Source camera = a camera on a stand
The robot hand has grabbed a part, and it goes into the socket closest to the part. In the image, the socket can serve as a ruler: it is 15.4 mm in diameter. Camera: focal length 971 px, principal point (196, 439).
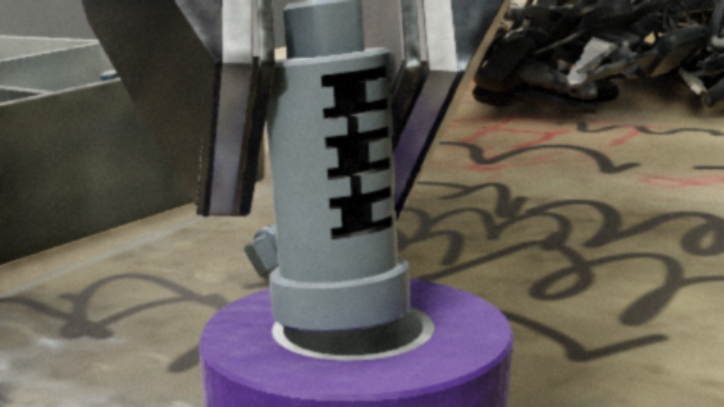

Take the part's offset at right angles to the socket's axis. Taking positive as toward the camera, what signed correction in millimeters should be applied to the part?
-3.1 mm
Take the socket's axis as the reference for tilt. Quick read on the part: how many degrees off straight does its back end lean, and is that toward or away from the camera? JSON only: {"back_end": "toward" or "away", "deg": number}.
{"back_end": "away", "deg": 6}
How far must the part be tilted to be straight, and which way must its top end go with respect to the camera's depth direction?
6 degrees, top end toward the camera
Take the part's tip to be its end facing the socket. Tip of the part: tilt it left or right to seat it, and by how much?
Left by 3°
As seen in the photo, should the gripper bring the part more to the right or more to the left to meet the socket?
It should bring it more to the right.
